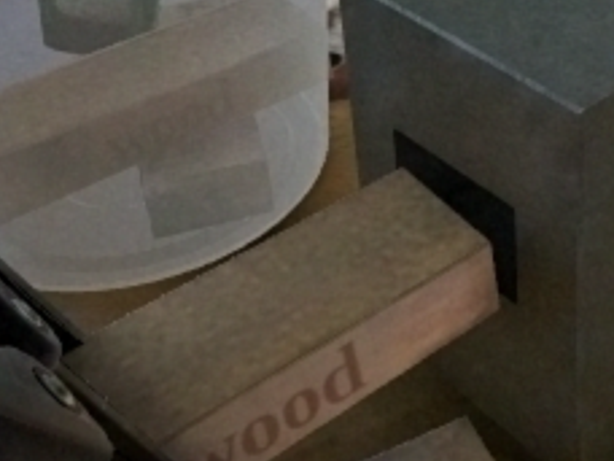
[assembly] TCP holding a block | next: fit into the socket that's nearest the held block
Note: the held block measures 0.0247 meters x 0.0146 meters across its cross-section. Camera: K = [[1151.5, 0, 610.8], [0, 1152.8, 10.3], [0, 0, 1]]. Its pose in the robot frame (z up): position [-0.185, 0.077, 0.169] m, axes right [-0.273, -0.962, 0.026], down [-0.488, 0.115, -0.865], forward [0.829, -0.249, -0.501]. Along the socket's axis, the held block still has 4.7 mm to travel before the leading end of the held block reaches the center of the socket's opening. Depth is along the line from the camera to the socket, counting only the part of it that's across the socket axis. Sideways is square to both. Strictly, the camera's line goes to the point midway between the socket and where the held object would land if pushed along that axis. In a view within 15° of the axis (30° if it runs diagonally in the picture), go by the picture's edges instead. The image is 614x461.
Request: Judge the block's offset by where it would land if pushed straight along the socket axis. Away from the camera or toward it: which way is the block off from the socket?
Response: toward
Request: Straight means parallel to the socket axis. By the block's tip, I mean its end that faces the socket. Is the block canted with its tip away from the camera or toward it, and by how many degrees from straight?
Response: Tip toward the camera, 7.1°
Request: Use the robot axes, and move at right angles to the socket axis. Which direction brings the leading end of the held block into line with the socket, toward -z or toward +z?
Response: -z
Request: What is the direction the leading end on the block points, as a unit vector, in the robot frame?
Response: [0.43, -0.90, 0.08]
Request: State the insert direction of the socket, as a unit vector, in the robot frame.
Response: [0.52, -0.86, 0.00]
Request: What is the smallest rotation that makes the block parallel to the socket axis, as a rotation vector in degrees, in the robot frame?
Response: [4, 2, 5]
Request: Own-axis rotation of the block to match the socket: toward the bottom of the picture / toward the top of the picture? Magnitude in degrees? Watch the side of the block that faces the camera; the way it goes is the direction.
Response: 0.9° down
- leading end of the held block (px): [450, 235]
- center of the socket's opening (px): [453, 214]
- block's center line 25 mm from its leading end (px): [311, 318]
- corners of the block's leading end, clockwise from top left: [402, 164], [492, 241], [501, 310], [414, 231]
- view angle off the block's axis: 69.4°
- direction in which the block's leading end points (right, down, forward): [0.75, -0.38, 0.54]
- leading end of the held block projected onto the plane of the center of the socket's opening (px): [473, 222]
